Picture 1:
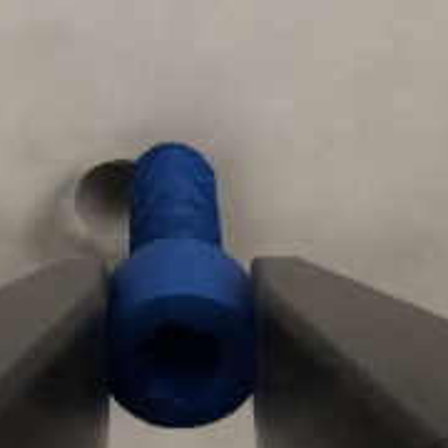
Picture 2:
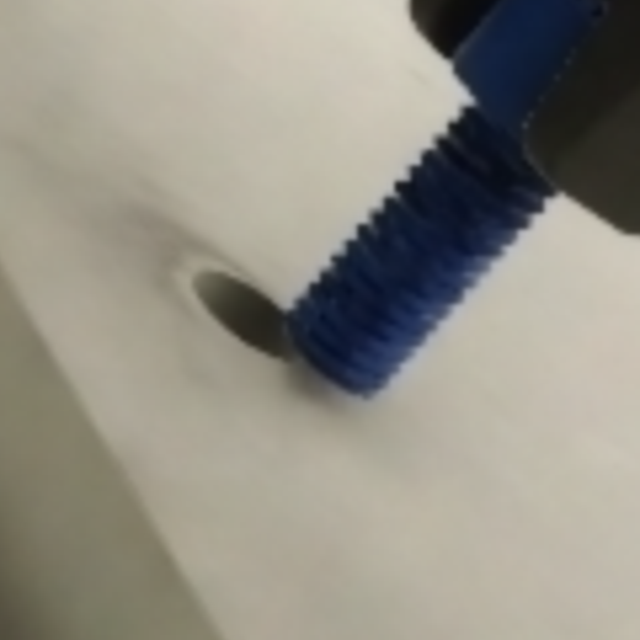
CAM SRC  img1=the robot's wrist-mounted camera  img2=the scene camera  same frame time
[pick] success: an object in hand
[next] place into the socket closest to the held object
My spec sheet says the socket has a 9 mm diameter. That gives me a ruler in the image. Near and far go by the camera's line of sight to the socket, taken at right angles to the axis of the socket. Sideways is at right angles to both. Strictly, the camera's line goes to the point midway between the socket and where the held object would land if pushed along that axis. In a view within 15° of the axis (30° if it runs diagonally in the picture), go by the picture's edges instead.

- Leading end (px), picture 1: (172, 180)
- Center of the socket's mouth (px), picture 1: (121, 200)
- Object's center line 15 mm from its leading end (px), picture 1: (176, 268)
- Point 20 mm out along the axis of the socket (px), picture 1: (122, 336)
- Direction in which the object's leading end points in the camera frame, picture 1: [0.00, -0.34, 0.94]
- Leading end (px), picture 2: (328, 357)
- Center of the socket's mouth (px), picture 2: (250, 313)
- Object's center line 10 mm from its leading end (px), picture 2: (426, 245)
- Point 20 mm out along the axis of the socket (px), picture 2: (430, 80)
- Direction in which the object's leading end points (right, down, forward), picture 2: [-0.54, 0.75, 0.39]
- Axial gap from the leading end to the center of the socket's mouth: 1 mm
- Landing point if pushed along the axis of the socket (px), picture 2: (314, 373)
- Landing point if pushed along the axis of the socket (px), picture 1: (172, 171)
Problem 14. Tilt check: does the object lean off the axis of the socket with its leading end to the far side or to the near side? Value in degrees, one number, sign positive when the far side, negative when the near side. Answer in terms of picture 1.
+4
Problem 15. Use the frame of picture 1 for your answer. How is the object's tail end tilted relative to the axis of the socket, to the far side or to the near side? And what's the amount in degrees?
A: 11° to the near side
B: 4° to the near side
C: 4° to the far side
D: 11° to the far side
B
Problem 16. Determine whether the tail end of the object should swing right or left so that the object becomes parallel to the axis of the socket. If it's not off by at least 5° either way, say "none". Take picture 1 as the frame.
none
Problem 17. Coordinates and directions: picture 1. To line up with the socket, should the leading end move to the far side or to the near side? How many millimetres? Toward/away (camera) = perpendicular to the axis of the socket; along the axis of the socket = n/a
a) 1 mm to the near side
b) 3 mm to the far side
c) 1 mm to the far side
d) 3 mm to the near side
b
